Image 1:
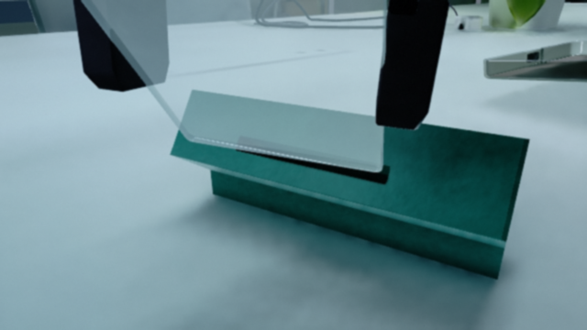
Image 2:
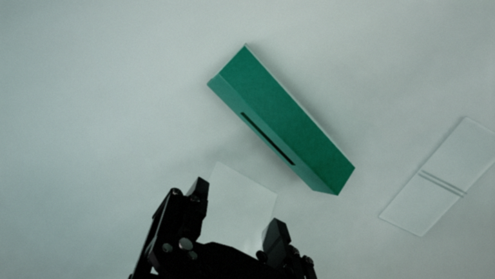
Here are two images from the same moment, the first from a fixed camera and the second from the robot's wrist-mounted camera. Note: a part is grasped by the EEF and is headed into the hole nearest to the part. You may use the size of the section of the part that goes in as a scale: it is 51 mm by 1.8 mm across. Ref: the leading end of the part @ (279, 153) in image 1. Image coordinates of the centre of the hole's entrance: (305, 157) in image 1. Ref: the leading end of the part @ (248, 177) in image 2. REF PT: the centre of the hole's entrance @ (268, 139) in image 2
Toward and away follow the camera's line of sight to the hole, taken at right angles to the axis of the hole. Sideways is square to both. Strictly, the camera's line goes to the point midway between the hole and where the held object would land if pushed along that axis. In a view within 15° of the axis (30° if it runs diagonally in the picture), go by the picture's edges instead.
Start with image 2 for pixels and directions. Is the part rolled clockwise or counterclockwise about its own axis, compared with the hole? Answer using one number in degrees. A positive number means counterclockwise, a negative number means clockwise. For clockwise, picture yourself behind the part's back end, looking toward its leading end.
7
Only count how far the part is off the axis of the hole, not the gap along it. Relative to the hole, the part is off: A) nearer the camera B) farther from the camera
B
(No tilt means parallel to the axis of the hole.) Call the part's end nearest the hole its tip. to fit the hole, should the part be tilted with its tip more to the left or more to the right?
right
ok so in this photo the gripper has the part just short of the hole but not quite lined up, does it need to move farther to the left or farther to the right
farther to the left
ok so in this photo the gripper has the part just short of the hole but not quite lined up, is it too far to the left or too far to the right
too far to the right
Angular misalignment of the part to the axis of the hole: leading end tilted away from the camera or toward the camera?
Away
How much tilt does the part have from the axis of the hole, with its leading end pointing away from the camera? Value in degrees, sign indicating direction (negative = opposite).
13
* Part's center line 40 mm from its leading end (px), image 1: (228, 32)
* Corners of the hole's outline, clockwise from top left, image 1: (239, 135), (391, 166), (386, 184), (234, 150)
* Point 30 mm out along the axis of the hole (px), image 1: (257, 127)
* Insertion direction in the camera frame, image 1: [0.43, 0.24, 0.87]
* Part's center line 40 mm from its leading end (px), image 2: (227, 233)
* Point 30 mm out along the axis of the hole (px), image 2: (242, 173)
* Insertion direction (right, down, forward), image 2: [0.60, -0.74, 0.30]
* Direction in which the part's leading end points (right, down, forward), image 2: [0.33, -0.79, 0.51]
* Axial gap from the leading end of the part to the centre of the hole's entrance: 0.0280 m
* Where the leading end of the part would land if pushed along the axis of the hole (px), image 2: (272, 147)
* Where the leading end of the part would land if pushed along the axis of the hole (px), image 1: (321, 177)
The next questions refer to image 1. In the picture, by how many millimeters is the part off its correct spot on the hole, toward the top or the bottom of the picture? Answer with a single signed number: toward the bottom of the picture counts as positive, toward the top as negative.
+2.8 mm
